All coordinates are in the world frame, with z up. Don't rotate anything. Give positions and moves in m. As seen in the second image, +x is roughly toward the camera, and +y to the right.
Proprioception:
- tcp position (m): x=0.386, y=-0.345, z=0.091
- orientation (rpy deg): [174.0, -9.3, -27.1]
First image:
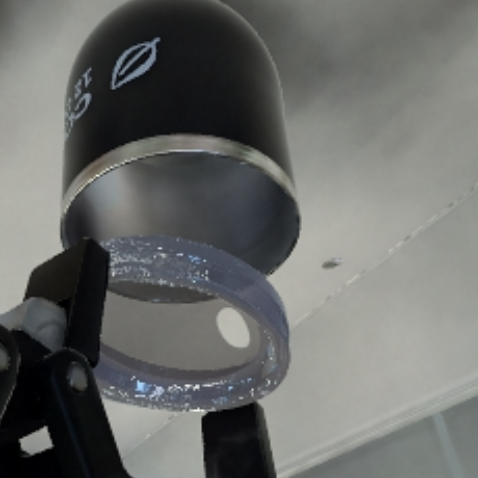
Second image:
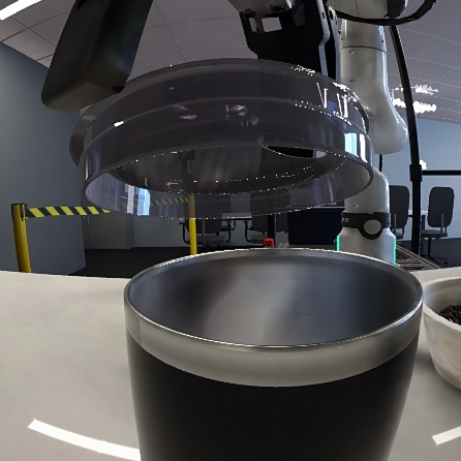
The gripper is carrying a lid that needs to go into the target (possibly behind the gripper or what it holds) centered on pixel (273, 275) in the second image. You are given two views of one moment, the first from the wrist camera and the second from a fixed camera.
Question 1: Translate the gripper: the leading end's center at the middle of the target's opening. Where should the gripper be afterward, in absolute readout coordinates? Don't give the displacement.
x=0.385, y=-0.333, z=0.071
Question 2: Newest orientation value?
[174.0, -9.3, -27.1]
